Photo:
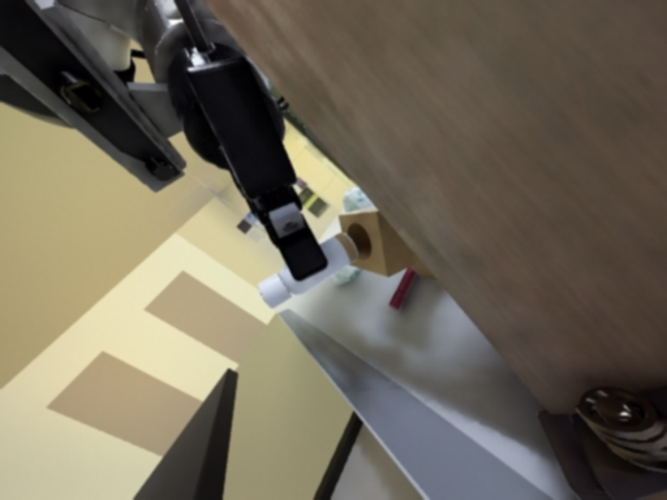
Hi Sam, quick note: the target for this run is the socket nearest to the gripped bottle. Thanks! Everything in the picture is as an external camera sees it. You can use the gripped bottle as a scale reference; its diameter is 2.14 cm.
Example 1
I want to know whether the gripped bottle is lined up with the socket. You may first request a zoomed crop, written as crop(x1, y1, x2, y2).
crop(230, 180, 390, 340)
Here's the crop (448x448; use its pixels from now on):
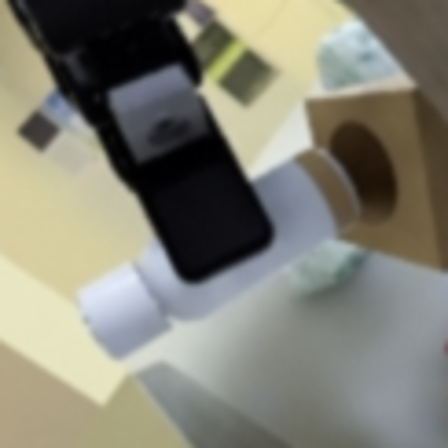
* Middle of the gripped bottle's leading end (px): (336, 183)
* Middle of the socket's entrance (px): (360, 174)
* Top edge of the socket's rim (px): (342, 122)
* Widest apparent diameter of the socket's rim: 110 px
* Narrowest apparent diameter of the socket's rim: 61 px
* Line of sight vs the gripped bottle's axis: 72°
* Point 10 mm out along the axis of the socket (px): (326, 186)
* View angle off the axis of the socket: 57°
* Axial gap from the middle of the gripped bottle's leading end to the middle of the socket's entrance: 7 mm
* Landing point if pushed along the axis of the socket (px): (360, 175)
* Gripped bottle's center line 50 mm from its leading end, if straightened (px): (133, 254)

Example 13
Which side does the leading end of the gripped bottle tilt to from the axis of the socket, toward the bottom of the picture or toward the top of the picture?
Up

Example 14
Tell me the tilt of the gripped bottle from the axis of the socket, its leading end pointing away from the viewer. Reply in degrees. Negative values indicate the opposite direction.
-12

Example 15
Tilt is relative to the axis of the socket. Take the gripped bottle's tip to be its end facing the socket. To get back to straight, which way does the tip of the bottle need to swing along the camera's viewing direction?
Away from the camera
